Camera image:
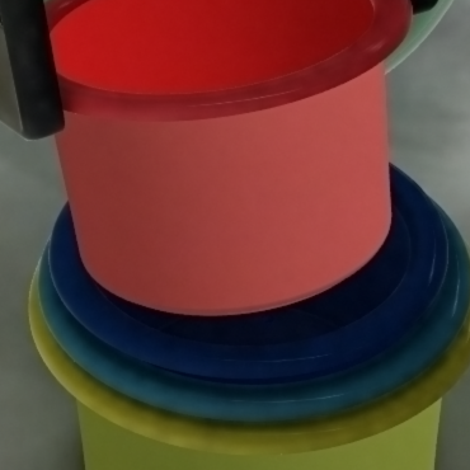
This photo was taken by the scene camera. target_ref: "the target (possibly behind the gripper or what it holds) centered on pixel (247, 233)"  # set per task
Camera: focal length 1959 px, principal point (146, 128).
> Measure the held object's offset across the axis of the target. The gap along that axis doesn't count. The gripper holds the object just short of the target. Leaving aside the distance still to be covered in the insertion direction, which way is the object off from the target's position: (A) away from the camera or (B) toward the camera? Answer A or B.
B
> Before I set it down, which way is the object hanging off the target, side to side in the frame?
Left
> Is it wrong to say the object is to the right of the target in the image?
Yes
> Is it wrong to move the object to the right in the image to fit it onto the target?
No
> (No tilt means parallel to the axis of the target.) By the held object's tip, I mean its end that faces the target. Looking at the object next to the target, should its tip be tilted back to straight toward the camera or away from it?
Its tip should be tilted back away from the camera.
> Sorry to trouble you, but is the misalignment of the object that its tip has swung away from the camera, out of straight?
No
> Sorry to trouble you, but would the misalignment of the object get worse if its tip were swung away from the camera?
No
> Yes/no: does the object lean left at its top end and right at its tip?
yes
